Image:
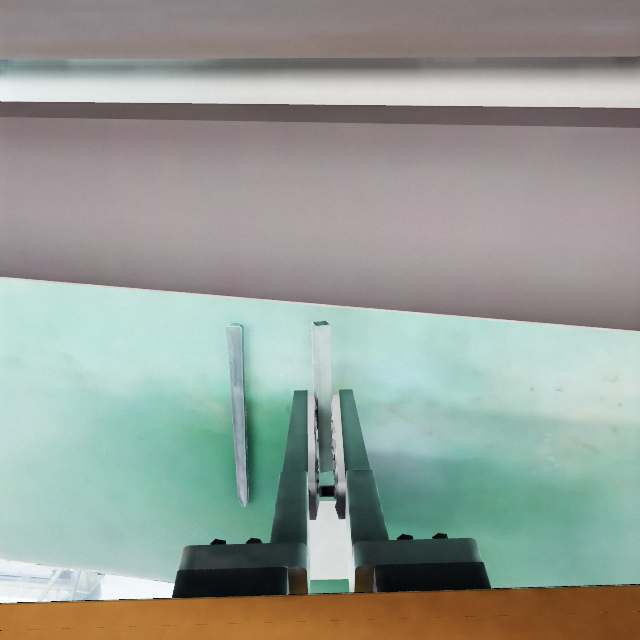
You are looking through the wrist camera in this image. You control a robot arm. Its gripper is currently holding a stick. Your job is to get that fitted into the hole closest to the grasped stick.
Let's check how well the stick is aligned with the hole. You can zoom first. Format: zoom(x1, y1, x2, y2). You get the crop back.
zoom(240, 380, 390, 530)
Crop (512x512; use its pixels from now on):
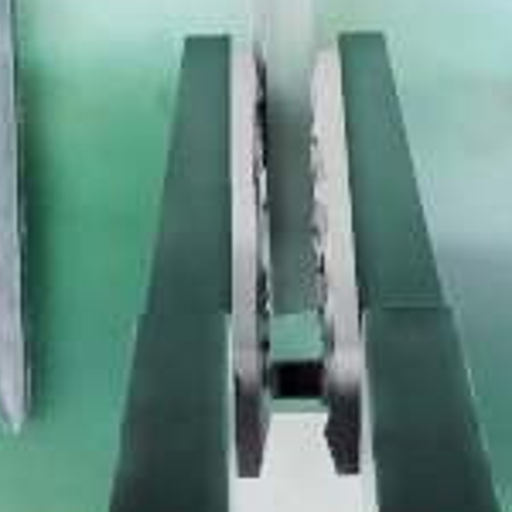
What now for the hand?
Tilt the stick's back end 3° away from the camera, pivoting on its leading end. Roll it 18° clockwise, as seen from its back end. Move the stick 2 mm right. Then slide it straight in.
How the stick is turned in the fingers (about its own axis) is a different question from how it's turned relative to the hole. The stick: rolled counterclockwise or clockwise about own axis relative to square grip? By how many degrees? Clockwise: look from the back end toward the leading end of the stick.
Can't tell exactly from this view: somewhere between 9° counterclockwise and 38° counterclockwise. A closer look or another angle would help.
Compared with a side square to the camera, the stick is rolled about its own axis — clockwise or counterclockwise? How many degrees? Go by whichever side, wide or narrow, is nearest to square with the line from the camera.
Hard to tell from this view: somewhere between 5° counterclockwise and 34° counterclockwise. I'd look again from closer, or from another side.
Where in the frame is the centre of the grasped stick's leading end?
[288, 301]
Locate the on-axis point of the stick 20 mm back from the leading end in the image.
[283, 119]
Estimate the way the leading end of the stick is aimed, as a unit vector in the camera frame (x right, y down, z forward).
[0.02, 0.95, 0.30]
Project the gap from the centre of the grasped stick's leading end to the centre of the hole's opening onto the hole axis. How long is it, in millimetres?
9 mm
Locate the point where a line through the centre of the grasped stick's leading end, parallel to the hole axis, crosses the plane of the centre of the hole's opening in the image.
[290, 381]
